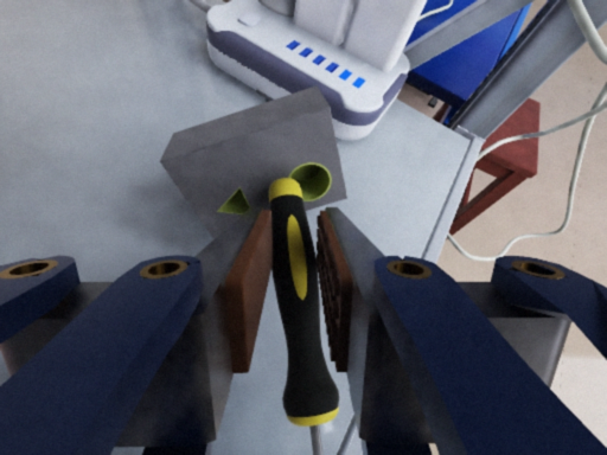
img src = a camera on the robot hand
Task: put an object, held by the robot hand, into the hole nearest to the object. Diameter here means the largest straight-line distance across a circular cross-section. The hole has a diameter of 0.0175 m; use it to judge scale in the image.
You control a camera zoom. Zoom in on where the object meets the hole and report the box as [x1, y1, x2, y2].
[170, 160, 370, 360]
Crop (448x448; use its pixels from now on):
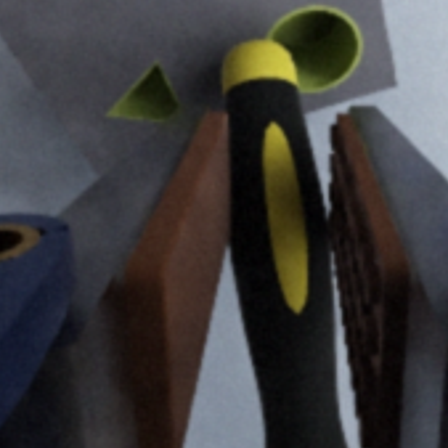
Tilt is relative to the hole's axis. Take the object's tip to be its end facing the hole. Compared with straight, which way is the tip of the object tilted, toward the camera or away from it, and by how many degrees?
Toward the camera, 28°
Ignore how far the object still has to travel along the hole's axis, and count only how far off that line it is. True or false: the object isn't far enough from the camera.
True
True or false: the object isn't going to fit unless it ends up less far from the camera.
False
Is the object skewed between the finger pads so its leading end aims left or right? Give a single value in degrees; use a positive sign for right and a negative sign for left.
-7
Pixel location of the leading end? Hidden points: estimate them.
(255, 50)
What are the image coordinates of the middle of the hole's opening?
(312, 51)
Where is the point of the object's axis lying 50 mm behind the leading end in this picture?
(290, 327)
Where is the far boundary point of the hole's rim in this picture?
(320, 87)
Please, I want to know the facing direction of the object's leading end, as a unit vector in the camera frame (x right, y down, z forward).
[-0.13, -0.93, 0.35]
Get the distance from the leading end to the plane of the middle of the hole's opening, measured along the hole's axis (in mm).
1.7 mm
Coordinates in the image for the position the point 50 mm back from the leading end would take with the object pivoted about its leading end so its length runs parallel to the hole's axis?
(291, 262)
